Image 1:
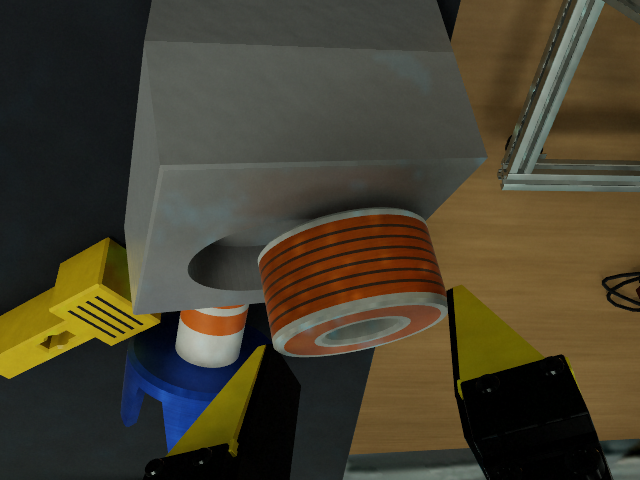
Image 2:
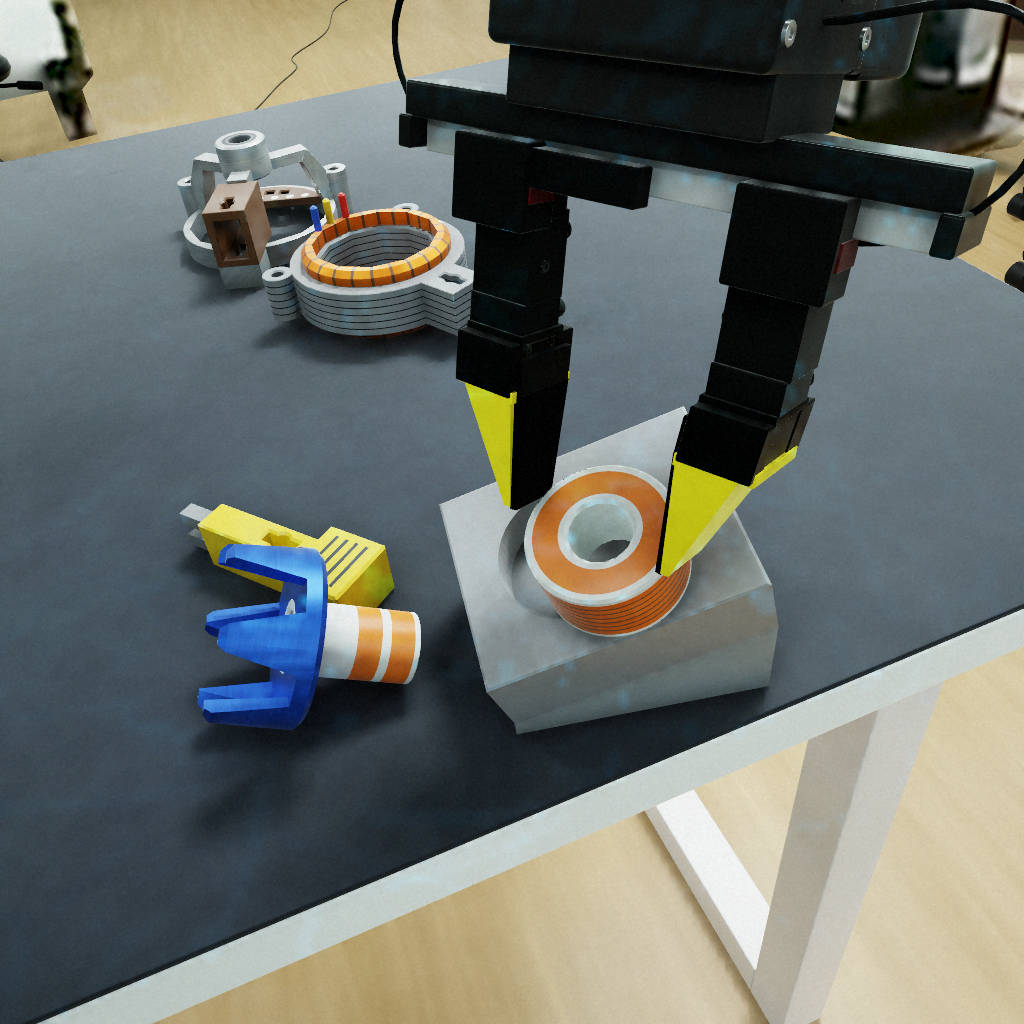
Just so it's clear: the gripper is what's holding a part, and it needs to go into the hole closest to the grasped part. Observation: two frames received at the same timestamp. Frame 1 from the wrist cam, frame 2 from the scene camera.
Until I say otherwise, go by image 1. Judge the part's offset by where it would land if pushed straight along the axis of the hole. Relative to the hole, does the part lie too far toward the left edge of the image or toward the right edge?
It lies too far toward the right edge.
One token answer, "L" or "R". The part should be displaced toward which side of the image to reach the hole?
L
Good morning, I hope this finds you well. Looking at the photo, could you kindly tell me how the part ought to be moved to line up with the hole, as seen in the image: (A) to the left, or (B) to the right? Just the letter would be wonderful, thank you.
A
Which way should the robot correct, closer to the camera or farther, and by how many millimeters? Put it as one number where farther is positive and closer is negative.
+5.1 mm
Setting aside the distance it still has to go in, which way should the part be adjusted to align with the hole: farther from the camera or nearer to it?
Farther
